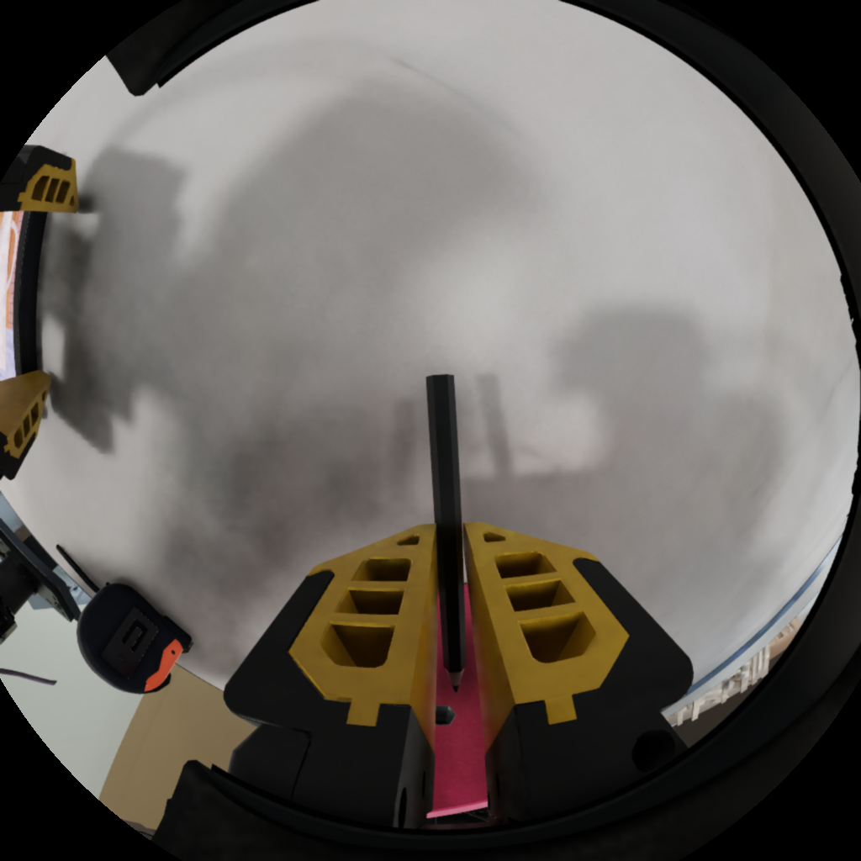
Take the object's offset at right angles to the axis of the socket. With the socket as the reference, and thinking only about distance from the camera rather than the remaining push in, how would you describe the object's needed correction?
Closer to the camera
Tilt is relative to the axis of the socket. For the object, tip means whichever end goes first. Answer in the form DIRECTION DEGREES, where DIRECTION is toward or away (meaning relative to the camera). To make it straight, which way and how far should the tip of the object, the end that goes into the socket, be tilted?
away 18
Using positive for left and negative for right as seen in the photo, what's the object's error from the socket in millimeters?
-2.9 mm
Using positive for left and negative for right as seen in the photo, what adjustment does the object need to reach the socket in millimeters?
+2.9 mm
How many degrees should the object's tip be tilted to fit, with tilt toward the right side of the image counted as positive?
-8°
